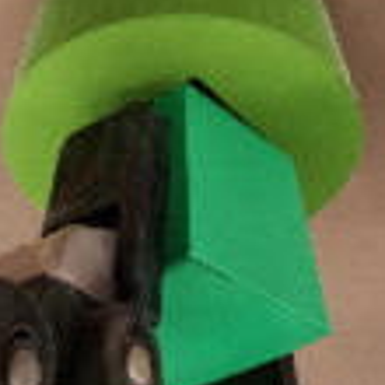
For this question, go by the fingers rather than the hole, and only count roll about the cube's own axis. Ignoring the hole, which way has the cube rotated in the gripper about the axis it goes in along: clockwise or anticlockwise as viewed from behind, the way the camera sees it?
anticlockwise
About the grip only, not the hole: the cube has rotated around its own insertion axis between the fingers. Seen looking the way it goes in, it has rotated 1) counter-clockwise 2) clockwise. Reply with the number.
1
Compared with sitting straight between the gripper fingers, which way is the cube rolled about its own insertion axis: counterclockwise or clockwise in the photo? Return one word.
counterclockwise
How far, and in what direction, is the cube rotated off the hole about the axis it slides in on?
5 degrees counterclockwise
